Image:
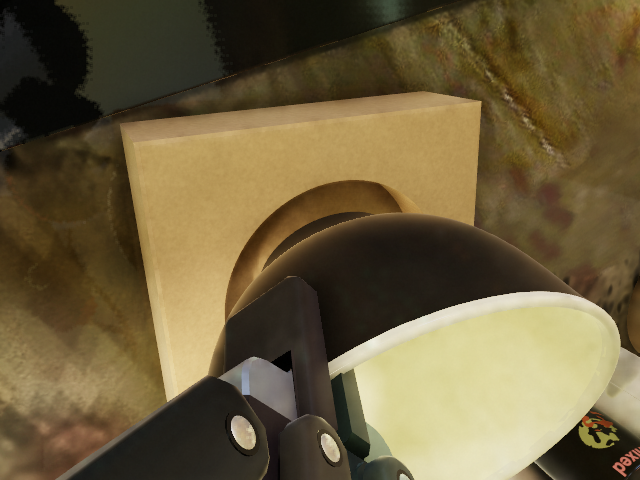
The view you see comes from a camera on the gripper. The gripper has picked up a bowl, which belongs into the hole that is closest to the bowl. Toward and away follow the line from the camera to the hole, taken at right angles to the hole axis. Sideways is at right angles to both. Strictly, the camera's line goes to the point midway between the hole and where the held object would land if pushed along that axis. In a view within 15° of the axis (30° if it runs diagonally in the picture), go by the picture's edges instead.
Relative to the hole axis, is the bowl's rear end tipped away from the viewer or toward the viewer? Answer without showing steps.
away
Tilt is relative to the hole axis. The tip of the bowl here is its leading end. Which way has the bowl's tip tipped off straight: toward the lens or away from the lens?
Toward the lens, by 15°.
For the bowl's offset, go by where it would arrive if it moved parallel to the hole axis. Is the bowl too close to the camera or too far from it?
Too close
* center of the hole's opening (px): (341, 296)
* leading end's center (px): (332, 271)
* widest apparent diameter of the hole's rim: 239 px
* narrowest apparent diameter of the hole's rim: 194 px
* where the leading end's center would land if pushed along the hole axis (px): (314, 256)
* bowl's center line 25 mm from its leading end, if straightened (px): (367, 301)
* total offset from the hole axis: 21 mm
